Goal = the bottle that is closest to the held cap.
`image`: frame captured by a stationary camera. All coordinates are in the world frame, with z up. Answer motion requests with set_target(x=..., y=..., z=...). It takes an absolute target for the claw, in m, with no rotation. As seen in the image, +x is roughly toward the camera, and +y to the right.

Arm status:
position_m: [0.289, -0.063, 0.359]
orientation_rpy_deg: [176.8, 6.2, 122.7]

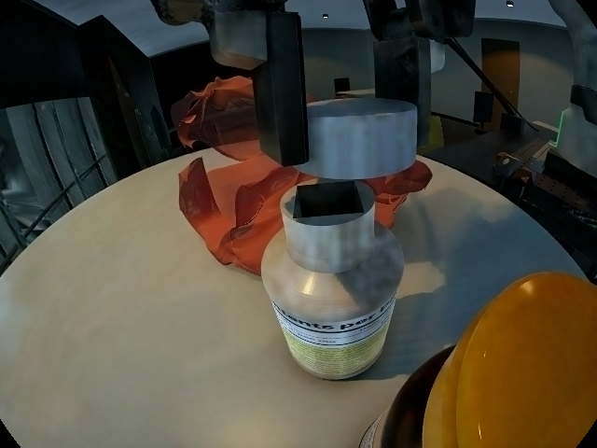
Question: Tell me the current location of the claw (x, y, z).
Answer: [0.289, -0.063, 0.359]

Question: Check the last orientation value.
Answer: [176.8, 6.2, 122.7]
